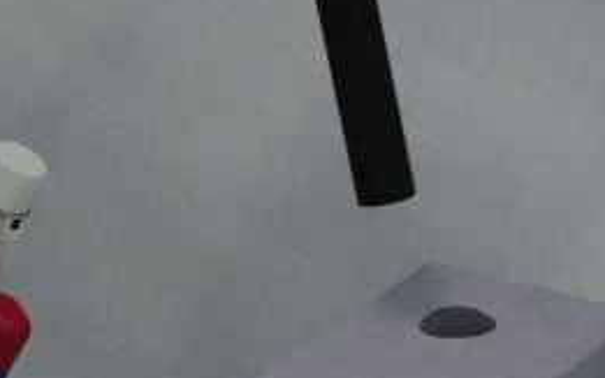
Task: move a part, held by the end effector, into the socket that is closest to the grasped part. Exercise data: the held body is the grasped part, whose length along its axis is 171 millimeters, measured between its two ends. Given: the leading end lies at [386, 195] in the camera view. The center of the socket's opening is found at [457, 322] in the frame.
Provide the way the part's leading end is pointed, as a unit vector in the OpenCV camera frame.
[0.19, 0.92, 0.34]
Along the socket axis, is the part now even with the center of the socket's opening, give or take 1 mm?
No
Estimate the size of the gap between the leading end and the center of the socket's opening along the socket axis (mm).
17.4 mm
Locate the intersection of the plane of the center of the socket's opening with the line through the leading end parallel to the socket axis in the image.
[389, 326]
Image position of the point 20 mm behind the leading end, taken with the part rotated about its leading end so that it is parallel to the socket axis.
[382, 42]
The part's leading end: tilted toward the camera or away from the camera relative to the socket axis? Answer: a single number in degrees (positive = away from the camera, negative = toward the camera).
-5
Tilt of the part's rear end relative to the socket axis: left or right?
Left
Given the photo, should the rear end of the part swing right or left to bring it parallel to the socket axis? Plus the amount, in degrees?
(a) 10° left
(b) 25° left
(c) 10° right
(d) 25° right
c
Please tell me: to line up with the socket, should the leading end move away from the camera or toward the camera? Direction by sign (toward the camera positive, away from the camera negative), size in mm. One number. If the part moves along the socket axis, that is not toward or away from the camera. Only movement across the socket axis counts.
-0.6
